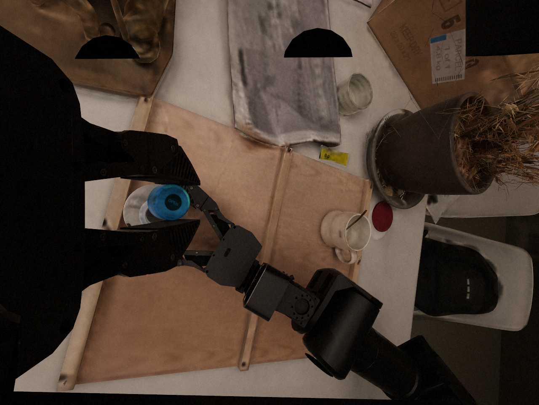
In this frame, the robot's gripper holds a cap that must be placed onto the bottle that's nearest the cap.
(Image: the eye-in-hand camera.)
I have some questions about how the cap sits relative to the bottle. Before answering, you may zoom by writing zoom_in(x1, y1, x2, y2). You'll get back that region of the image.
zoom_in(120, 150, 220, 250)
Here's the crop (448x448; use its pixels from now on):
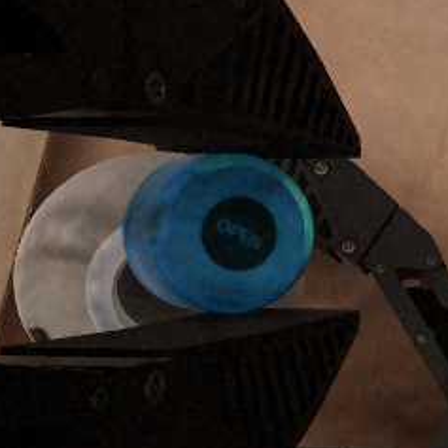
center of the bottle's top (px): [175, 293]
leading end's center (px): [206, 232]
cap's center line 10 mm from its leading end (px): [225, 232]
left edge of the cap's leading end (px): [121, 233]
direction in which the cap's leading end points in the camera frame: [-0.69, -0.02, 0.72]
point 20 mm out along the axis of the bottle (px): [179, 300]
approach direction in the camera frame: [-0.47, -0.02, 0.88]
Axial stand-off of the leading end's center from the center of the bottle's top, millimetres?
Unclear when looking along the axis: roughly 1 to 25 mm. A side view would help.
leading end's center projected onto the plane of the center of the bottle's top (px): [202, 231]
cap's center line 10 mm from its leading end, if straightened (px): [209, 232]
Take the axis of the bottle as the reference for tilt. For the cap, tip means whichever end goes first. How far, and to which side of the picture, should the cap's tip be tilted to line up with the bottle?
16° to the right
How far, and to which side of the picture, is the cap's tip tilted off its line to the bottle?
16° to the left
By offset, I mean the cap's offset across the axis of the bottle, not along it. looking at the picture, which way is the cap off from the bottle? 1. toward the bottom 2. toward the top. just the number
2
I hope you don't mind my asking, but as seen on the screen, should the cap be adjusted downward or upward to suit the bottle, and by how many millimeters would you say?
Downward, 13 mm
